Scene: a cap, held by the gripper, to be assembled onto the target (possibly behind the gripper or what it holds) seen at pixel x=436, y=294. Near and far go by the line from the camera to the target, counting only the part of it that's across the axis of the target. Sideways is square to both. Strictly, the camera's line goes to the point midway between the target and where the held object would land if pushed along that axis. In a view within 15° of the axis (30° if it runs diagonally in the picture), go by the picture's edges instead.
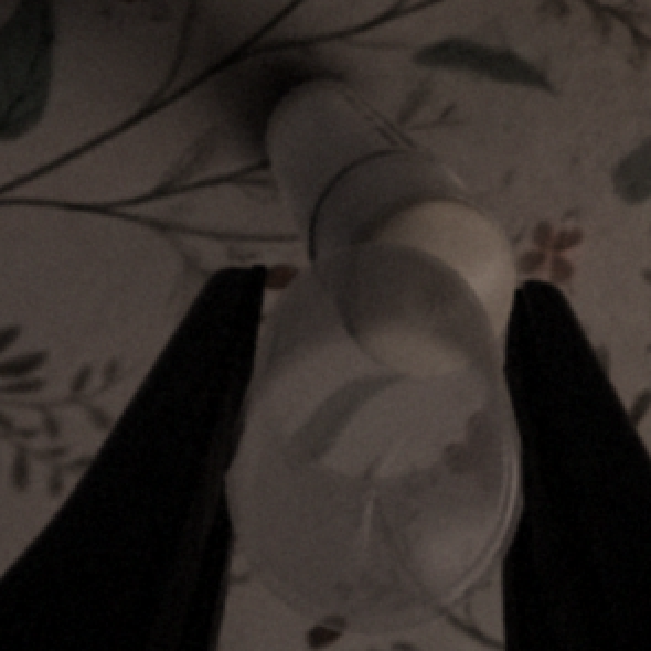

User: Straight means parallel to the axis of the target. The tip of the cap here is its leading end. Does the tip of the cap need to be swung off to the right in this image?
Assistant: No.

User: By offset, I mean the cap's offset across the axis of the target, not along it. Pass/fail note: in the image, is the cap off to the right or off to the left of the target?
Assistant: Off to the left

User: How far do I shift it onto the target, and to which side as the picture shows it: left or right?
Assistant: 9.7 mm to the right

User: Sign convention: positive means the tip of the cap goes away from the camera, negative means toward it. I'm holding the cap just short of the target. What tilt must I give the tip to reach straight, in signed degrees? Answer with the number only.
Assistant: -9
